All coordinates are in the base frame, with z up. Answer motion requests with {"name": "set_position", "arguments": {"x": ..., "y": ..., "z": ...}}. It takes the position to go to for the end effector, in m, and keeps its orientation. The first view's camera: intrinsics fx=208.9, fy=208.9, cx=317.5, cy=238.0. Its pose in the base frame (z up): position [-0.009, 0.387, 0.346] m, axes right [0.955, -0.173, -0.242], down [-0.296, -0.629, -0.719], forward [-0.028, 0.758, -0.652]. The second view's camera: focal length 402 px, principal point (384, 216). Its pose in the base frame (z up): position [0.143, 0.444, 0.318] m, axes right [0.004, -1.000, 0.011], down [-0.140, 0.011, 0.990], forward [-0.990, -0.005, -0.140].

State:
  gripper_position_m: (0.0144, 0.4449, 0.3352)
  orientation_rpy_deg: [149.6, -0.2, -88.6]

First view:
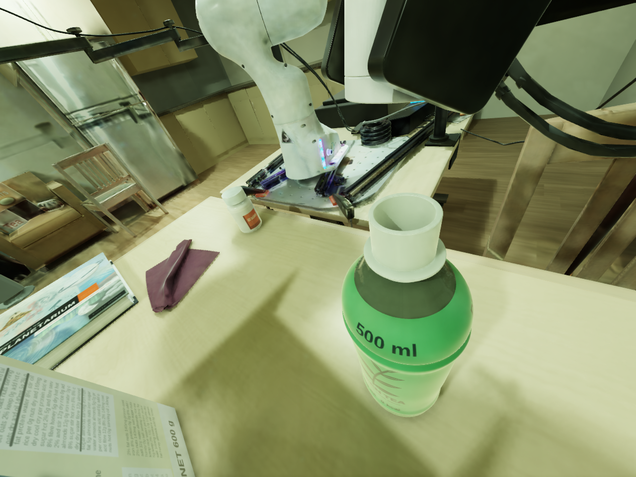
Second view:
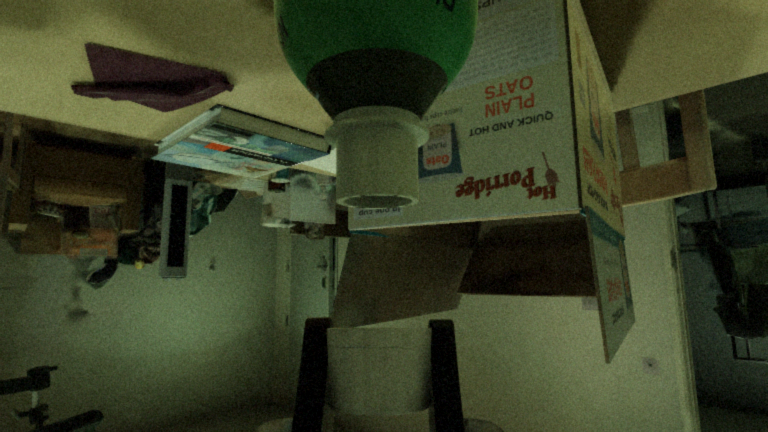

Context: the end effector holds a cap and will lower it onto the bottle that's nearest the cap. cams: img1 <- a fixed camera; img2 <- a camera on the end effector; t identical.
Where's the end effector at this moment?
(0.0144, 0.4449, 0.3352)
